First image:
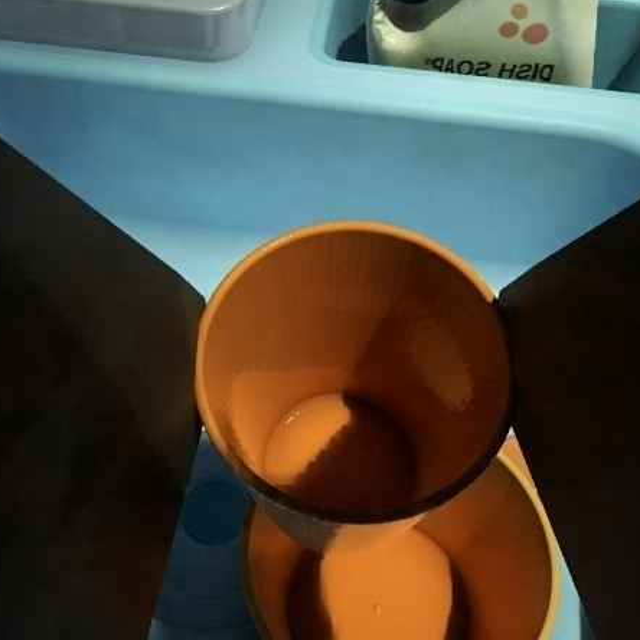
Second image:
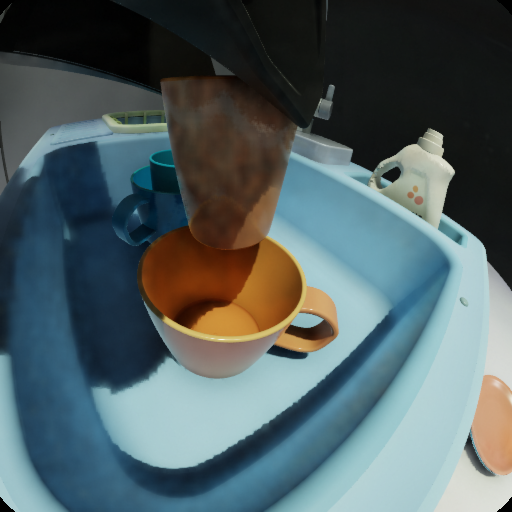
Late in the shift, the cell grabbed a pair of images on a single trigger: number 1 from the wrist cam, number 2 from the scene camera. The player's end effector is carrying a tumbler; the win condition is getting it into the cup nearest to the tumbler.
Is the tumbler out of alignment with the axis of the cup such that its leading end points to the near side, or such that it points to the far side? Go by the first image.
Far side
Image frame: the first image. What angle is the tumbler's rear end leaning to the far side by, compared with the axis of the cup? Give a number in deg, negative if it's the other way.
-8
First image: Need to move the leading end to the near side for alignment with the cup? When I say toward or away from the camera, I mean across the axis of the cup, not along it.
Yes
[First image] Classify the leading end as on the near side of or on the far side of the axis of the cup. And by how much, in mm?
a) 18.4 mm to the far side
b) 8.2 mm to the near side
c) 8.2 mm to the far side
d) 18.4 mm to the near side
c
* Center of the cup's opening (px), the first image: [398, 546]
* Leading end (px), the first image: [339, 470]
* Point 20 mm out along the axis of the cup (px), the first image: [413, 505]
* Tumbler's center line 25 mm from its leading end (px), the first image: [345, 427]
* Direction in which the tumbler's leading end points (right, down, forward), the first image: [0.00, 0.47, 0.88]
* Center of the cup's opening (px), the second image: [223, 266]
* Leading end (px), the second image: [230, 225]
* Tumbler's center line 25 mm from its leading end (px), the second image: [230, 161]
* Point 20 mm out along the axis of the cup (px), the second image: [231, 214]
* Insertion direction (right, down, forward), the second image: [-0.18, 0.78, 0.60]
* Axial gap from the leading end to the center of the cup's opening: 7.0 mm
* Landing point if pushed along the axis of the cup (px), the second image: [227, 240]
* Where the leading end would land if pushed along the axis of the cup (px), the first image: [336, 485]
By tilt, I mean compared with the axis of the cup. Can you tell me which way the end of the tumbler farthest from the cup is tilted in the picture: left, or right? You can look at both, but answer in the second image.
Left
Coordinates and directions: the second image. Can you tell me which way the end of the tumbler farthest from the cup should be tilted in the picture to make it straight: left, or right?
Right
